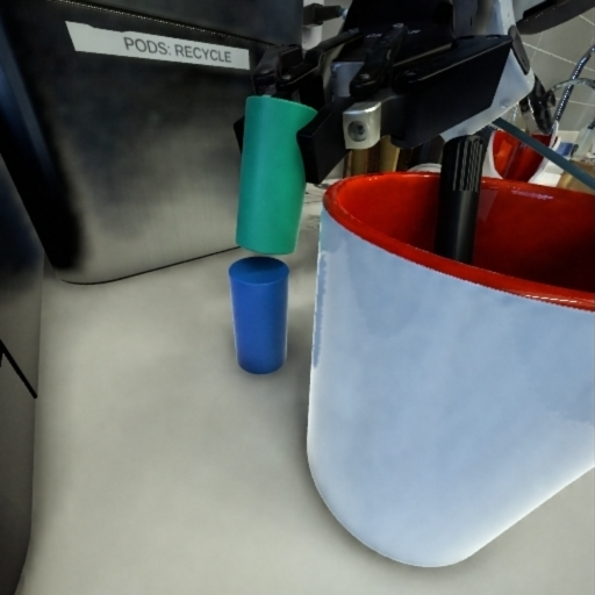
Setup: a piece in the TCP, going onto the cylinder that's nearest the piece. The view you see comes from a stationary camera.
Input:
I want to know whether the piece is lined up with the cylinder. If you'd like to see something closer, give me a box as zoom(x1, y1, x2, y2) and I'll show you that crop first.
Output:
zoom(80, 70, 380, 370)
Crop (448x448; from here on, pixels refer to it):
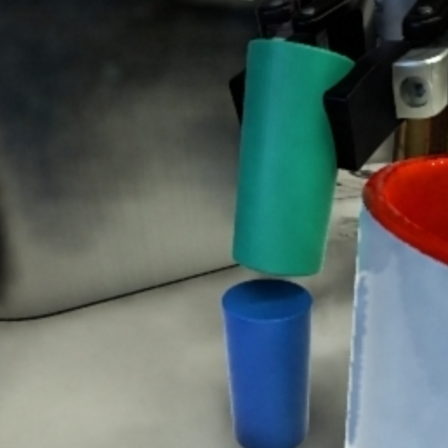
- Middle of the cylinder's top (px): (267, 297)
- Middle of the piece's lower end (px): (277, 262)
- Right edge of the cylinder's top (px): (313, 297)
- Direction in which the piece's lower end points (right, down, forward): [-0.16, 0.90, 0.41]
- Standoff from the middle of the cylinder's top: 9.5 mm
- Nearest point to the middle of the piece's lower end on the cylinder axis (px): (267, 270)
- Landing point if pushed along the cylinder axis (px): (277, 289)
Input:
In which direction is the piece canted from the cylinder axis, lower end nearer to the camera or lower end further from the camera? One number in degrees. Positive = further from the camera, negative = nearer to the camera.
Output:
-8
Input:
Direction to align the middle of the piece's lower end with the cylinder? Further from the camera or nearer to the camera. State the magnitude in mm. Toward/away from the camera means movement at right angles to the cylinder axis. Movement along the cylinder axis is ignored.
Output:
5.9 mm nearer
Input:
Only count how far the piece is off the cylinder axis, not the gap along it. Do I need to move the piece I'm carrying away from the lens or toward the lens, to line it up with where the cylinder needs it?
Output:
I need to move it toward the lens.
